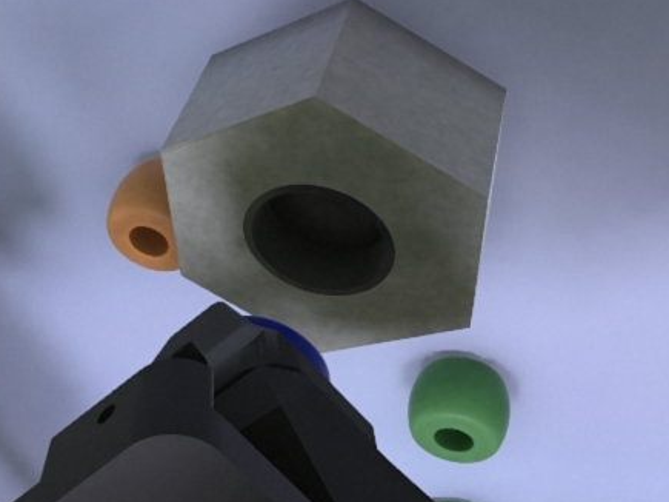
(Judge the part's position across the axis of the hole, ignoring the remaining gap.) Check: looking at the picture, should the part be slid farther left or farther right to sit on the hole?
Farther right
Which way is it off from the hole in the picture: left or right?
Left
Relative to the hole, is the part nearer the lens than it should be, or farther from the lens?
Farther
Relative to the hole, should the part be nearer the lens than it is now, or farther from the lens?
Nearer
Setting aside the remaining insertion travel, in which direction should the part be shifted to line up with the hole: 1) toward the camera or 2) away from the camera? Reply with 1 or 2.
1
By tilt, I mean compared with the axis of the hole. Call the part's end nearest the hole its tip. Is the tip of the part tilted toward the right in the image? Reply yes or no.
yes
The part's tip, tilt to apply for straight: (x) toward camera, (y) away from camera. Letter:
y
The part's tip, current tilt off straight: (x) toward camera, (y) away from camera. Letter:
x
